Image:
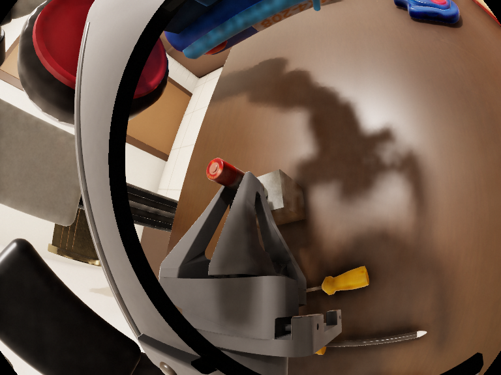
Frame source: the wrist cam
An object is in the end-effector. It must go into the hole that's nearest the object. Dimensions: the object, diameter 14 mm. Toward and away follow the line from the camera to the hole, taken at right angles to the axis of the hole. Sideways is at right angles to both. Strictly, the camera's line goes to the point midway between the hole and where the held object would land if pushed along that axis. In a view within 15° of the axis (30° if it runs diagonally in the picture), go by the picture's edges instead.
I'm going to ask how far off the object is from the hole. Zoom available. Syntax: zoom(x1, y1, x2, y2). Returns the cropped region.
zoom(190, 130, 290, 230)
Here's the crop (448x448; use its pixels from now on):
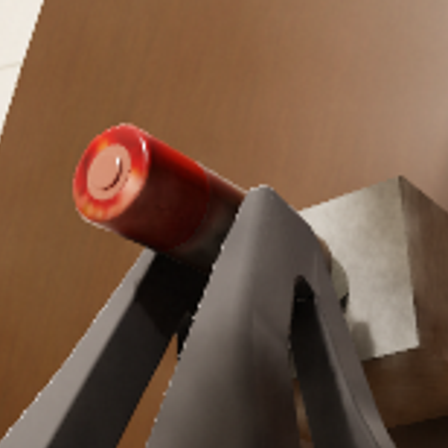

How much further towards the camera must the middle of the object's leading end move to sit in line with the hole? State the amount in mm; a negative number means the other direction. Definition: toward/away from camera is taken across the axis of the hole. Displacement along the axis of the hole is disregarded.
-0.3

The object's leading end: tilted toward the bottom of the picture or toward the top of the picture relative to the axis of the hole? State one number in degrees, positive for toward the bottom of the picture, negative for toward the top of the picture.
-0.6

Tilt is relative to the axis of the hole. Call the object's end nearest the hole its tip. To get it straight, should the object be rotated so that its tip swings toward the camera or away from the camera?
Toward the camera

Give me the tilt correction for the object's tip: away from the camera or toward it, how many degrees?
Toward the camera, 3.9°

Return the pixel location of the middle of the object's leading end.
(298, 270)

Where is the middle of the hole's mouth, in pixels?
(305, 299)

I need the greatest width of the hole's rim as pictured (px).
101 px

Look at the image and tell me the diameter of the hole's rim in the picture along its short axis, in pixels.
79 px

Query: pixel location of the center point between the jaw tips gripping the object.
(238, 222)

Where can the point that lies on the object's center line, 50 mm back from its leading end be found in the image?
(104, 170)

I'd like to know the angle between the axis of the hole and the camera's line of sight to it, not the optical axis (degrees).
37.9°

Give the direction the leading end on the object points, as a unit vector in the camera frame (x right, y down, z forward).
[0.54, 0.27, 0.80]

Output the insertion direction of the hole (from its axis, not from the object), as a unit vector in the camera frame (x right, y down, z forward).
[0.58, 0.31, 0.76]

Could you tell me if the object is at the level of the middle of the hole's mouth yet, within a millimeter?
no

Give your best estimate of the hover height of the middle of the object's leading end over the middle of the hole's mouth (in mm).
5.7 mm

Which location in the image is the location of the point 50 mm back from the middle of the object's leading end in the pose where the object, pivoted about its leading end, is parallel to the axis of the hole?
(91, 159)

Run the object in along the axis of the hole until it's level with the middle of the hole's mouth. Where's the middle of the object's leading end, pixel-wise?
(316, 280)
